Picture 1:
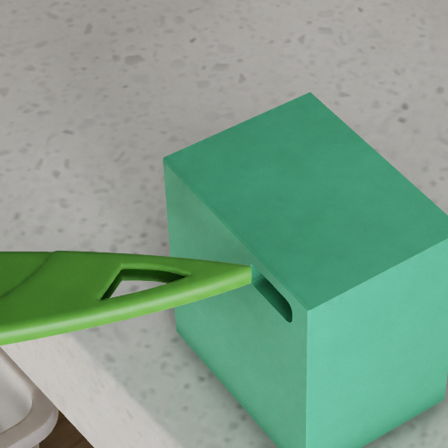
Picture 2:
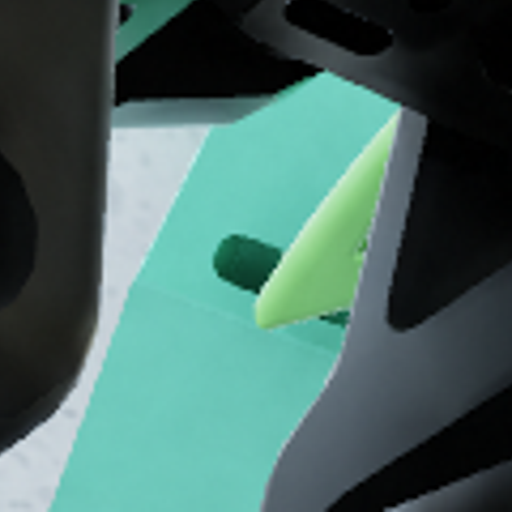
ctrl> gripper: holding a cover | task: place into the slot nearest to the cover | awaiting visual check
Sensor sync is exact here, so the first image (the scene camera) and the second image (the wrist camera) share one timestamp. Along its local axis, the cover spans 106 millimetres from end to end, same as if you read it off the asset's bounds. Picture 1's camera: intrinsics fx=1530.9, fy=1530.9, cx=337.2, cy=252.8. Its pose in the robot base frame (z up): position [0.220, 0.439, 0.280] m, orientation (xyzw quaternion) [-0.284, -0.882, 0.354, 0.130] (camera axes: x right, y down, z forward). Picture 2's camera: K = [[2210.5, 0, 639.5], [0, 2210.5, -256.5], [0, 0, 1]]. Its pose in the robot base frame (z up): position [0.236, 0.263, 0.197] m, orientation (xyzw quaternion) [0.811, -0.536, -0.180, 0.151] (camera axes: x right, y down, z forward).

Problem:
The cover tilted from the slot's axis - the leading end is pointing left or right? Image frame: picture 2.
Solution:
Left
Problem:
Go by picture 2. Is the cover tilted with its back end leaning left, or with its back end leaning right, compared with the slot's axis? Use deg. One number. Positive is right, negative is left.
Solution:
27.5
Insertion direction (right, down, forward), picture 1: [0.81, -0.41, 0.43]
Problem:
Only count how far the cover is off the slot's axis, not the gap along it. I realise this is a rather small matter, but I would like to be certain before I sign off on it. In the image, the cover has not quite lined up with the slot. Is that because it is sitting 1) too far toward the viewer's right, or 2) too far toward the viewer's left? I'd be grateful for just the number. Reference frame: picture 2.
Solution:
2
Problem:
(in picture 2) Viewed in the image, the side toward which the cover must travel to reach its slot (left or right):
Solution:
Right
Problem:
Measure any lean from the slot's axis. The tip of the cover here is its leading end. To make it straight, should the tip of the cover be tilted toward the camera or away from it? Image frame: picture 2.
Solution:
The tip should be tilted 1.8° toward the camera.
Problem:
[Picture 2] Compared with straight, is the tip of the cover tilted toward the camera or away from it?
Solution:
The tip is tilted 1.8° away from the camera.
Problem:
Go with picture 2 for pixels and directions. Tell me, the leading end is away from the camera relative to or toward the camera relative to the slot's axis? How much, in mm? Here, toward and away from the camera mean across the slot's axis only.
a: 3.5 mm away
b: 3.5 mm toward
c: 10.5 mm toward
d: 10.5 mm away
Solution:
c
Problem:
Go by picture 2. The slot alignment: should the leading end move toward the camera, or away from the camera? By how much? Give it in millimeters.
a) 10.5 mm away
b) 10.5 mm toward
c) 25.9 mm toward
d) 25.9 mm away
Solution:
a
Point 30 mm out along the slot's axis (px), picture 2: (406, 23)
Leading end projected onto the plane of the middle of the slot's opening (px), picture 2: (246, 358)
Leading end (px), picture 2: (266, 310)
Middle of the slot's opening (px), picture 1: (270, 293)
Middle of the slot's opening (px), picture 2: (299, 283)
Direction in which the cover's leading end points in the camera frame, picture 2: [-0.74, 0.53, 0.40]
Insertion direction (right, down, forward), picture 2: [-0.36, 0.82, 0.45]
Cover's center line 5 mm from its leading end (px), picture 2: (308, 283)
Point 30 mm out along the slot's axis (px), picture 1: (144, 357)
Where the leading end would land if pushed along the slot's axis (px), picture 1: (275, 262)
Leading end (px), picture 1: (251, 274)
